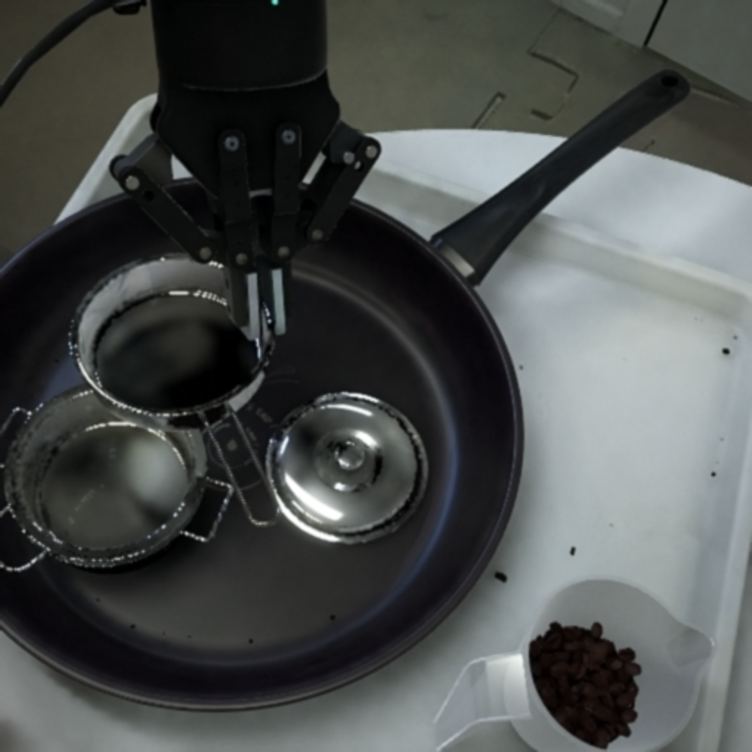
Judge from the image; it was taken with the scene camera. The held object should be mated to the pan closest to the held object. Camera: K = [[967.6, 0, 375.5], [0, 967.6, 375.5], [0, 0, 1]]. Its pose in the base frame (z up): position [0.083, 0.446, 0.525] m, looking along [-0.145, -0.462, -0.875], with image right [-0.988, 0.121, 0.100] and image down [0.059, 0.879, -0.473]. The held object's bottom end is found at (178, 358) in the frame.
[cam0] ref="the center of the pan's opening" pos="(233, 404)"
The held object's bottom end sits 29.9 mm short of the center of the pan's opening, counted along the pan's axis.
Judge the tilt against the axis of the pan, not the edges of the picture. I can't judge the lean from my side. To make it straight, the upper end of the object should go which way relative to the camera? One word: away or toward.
toward

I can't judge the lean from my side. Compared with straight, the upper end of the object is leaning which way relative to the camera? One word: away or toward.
away

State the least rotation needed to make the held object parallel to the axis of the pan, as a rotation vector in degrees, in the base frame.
[-6, 0, 0]

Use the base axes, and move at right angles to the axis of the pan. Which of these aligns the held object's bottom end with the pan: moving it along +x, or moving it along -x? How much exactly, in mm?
-x, 25.9 mm

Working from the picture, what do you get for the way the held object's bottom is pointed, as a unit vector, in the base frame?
[-0.01, 0.10, -0.99]

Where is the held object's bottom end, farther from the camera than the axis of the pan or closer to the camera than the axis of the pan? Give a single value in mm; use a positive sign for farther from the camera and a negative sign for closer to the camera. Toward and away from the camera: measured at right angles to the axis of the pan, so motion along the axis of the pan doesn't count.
14.3

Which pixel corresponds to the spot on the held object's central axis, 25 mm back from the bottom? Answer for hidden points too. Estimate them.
(173, 328)

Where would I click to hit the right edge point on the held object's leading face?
(264, 349)

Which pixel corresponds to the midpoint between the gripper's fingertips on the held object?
(261, 331)

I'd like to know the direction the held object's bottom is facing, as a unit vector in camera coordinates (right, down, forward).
[-0.08, 0.56, 0.82]

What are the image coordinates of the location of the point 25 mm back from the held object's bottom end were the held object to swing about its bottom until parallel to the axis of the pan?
(174, 333)

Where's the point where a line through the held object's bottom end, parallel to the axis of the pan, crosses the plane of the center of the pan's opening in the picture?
(182, 385)
